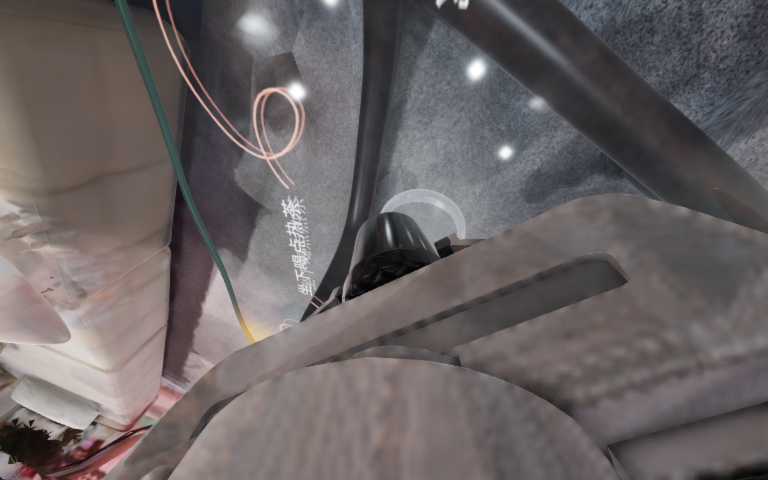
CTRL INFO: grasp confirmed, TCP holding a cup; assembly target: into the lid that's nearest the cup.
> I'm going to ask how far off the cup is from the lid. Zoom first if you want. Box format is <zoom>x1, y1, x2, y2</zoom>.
<zoom>290, 140, 480, 330</zoom>
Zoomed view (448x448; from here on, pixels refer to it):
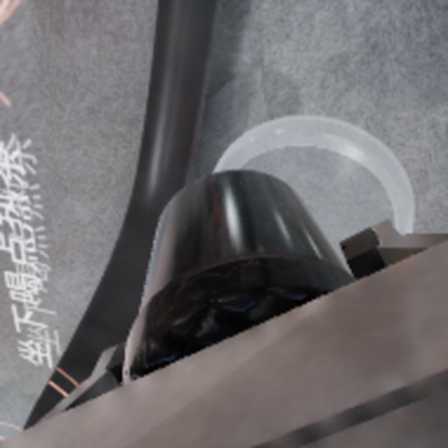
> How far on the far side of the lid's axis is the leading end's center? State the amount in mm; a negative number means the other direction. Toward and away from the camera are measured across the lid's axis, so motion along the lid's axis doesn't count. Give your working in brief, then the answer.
Leading end at (234, 236), lid at (303, 228)
Gap along the axis ≈ 8.8 mm
Pushed straight in, it lands at (239, 221)
Its miss has a component of 12.1 px away from the camera
Scale that way ≈ 2.44 px/mm
Offset = 12.1 / 2.44 = 5.0 mm
Answer: 5.0
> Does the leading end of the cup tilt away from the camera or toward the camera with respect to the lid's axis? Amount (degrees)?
away, 6 degrees
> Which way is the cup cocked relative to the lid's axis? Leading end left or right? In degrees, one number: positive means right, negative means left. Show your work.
Leading end at (234, 236)
30 mm back along its center line: (245, 294)
If it were straight, that would be at (211, 295)
The difference has a component of 31.7 px right
At about 3.49 px/mm, that's 31.7 / 3.49 = 9.1 mm
Its back end leans asin(9.1 / 30) = 18° that way, so its leading end points left
Answer: -18
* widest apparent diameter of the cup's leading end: 154 px
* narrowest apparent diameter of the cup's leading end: 128 px
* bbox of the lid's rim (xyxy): [217, 146, 397, 297]
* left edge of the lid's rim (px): (217, 202)
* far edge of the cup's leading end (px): (220, 296)
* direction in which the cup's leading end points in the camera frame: [-0.08, -0.55, 0.83]
